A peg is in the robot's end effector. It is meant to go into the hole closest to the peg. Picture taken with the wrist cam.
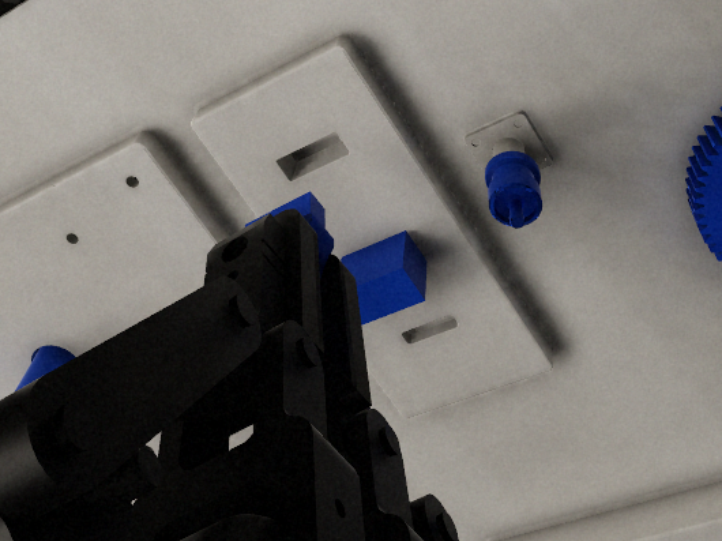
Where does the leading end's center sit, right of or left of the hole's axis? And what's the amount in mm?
2.5 mm left
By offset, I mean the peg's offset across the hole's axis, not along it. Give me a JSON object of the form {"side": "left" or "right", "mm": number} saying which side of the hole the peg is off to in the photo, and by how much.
{"side": "left", "mm": 2.5}
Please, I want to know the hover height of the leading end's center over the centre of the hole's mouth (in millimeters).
34.6
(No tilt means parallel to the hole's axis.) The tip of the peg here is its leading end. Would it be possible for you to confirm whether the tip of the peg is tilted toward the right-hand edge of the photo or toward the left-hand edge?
It is tilted toward the left-hand edge.
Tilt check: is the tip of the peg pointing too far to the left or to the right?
left
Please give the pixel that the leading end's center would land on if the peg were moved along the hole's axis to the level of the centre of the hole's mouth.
(307,141)
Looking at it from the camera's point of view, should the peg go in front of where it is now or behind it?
behind
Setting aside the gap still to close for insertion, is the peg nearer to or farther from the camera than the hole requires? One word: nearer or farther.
nearer
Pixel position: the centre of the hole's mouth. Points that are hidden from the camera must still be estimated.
(312,157)
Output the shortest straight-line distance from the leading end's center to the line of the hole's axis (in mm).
5.0
